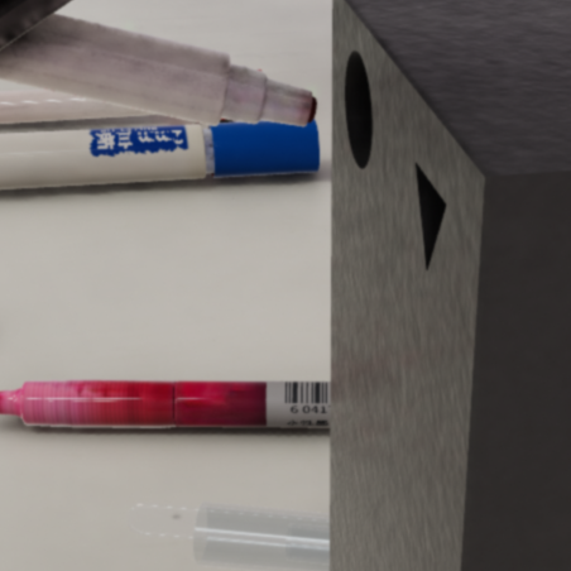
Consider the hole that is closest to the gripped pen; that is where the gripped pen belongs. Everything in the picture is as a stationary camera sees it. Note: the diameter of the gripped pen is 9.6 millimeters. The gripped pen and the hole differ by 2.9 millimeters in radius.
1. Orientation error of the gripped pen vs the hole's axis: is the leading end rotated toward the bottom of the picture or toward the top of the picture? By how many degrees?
down, 15.3 deg

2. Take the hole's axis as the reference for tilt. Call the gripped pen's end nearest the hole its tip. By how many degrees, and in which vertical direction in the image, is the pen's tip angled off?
15.3° down

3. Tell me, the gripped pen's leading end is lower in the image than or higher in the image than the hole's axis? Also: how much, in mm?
0 mm
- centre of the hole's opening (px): (358, 110)
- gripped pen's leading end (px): (315, 110)
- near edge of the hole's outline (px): (371, 109)
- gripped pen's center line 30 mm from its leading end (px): (90, 60)
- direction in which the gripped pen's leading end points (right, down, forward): [0.95, 0.14, 0.26]
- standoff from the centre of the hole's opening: 6 mm
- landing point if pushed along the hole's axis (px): (357, 108)
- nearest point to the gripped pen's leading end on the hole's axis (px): (316, 112)
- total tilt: 15.5 deg
